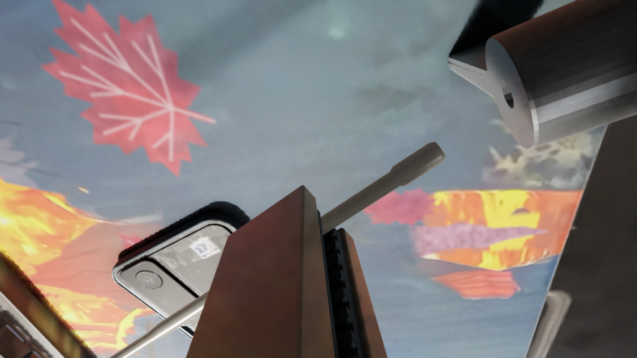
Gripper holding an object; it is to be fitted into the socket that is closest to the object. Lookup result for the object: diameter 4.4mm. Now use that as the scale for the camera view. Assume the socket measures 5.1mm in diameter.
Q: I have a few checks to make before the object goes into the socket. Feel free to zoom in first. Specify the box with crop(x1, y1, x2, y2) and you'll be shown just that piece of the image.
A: crop(340, 0, 610, 270)
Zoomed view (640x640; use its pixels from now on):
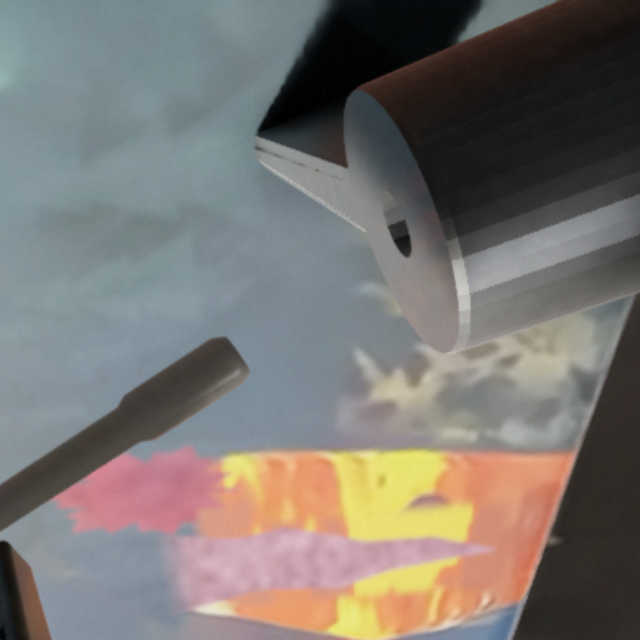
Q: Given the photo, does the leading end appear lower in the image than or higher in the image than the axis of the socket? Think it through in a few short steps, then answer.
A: Leading end at [237, 353], socket at [396, 224]
Gap along the axis ≈ 12.9 mm
Pushed straight in, it lands at [411, 291]
Its miss has a component of 68.5 px down in the image
Scale that way ≈ 13.81 px/mm
Offset = 68.5 / 13.81 = 5.0 mm
Final answer: lower
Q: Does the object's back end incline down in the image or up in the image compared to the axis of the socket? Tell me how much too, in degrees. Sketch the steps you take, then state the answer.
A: Leading end at [237, 353]
20 mm back along its center line: [27, 490]
If it were straight, that would be at [2, 437]
The difference has a component of 57.7 px down in the image
At about 11.87 px/mm, that's 57.7 / 11.87 = 4.9 mm
Its back end leans asin(4.9 / 20) = 14° that way, so its leading end points up in the image
Final answer: down, 14 deg
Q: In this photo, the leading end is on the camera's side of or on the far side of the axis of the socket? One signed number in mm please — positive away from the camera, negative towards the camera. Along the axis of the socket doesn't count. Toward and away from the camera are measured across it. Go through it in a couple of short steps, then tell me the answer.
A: Leading end at [237, 353], socket at [396, 224]
Gap along the axis ≈ 12.9 mm
Pushed straight in, it lands at [411, 291]
Its miss has a component of 9.0 px away from the camera
Scale that way ≈ 3.55 px/mm
Offset = 9.0 / 3.55 = 2.5 mm
Final answer: 2.5
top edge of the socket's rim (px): [383, 190]
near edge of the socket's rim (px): [405, 219]
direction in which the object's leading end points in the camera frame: [0.80, -0.55, -0.24]
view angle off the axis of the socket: 77 deg
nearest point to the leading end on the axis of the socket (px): [216, 292]
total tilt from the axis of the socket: 14 deg
